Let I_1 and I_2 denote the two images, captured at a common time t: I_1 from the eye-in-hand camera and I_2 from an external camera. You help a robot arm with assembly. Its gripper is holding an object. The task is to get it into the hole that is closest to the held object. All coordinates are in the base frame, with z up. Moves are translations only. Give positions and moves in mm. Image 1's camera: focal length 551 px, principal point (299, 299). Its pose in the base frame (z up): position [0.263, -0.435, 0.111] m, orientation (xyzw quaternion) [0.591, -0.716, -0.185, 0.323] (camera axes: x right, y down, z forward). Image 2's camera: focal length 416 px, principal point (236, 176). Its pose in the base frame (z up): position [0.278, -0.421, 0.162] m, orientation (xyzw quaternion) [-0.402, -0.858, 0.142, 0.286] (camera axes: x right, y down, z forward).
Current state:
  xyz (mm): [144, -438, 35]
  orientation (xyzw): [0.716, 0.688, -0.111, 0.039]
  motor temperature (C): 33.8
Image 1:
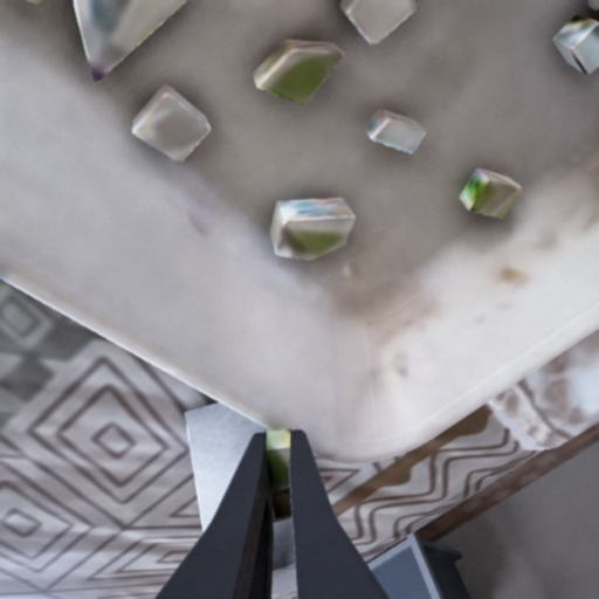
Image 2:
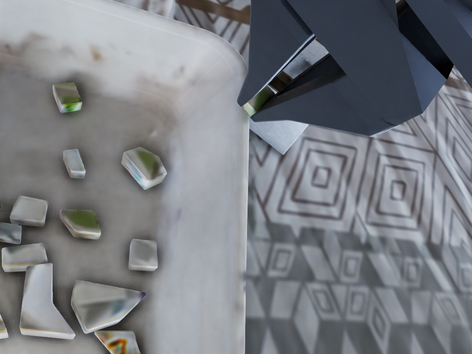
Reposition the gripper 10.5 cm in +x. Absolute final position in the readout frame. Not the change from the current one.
[249, -438, 35]
